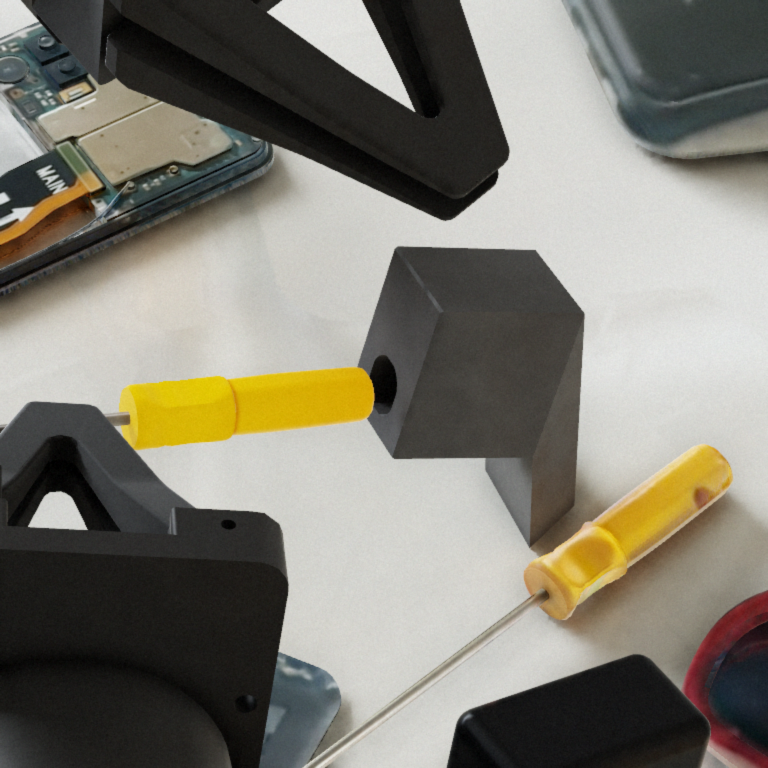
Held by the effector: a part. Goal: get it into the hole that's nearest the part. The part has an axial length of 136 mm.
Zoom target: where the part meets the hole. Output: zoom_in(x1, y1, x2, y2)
zoom_in(210, 210, 510, 510)
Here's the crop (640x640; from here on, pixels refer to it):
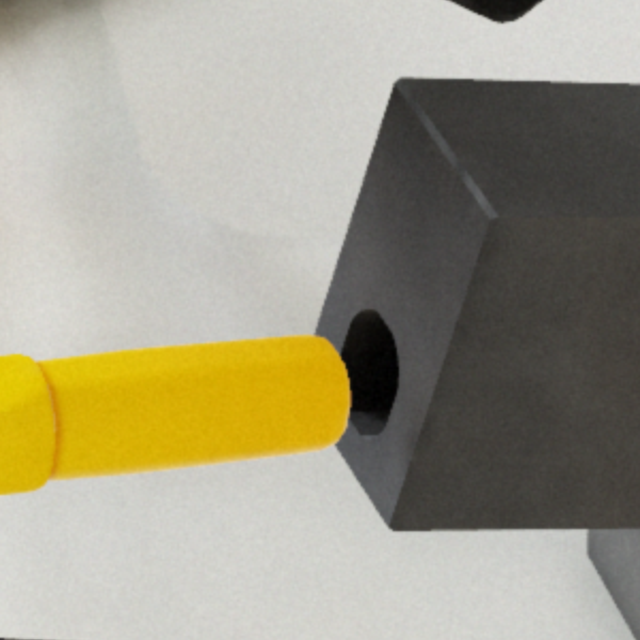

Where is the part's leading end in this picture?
x=336, y=390

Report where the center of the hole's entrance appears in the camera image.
x=368, y=373

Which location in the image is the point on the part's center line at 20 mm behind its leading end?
x=141, y=411

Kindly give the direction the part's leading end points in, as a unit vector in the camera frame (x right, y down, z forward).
[0.92, -0.10, 0.37]

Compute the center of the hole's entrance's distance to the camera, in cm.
60.1 cm

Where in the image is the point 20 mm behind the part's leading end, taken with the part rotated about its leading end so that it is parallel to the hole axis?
x=147, y=390

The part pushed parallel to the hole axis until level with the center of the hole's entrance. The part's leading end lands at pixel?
x=406, y=390

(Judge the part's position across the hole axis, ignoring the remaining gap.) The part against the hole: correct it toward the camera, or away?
away

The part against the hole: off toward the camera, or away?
toward the camera

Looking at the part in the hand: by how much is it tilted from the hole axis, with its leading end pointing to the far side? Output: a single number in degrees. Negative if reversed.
-6

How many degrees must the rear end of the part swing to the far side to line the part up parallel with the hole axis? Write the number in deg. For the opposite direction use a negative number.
-6

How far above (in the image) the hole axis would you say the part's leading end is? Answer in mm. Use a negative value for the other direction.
-1.6

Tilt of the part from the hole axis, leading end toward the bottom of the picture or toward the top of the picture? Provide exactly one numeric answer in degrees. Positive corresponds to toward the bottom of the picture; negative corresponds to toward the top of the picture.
-6
